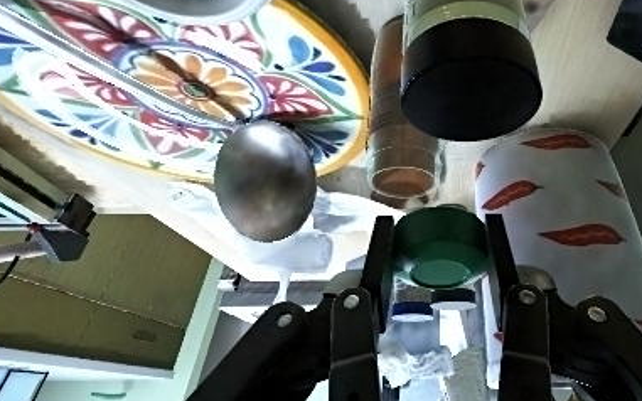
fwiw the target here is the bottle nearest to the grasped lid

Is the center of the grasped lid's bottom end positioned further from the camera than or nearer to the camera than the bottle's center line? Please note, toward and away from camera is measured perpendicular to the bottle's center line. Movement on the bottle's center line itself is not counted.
Nearer
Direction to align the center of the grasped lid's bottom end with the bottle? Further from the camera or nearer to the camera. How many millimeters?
6.5 mm further
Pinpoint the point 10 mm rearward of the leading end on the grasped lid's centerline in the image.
[439, 256]
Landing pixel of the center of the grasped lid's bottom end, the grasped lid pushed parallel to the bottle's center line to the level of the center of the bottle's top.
[438, 177]
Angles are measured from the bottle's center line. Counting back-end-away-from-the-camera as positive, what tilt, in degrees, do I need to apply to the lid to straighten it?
12 degrees
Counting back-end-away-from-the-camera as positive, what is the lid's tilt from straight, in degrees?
-12 degrees
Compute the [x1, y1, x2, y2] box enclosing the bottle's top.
[368, 166, 439, 198]
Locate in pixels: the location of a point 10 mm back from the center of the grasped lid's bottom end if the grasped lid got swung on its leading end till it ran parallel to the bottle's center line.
[439, 258]
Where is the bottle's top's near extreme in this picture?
[402, 165]
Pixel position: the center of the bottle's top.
[403, 183]
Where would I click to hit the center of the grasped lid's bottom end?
[439, 234]
